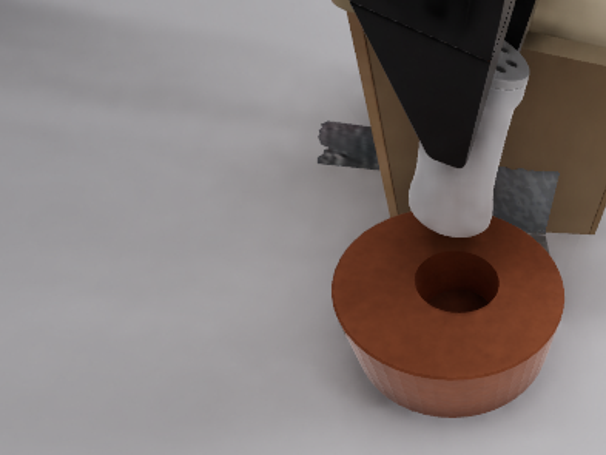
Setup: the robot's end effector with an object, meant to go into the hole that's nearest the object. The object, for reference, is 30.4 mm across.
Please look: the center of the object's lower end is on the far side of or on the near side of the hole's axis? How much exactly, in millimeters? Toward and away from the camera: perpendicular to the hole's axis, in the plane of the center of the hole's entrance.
22 mm to the far side
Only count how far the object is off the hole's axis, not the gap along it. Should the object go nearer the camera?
Yes
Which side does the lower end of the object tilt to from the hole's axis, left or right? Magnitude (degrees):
9° left
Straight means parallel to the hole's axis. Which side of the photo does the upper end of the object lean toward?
The right.
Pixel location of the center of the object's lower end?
[451, 211]
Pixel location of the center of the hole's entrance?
[458, 280]
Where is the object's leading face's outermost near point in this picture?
[451, 239]
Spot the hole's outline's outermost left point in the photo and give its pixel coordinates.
[414, 279]
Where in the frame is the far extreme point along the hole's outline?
[457, 251]
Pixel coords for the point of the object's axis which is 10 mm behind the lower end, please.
[454, 189]
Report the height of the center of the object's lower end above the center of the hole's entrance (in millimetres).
15
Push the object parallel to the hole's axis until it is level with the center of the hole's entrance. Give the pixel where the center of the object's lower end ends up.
[452, 240]
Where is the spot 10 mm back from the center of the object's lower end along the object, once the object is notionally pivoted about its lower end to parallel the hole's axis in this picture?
[450, 188]
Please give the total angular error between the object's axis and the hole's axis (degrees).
9
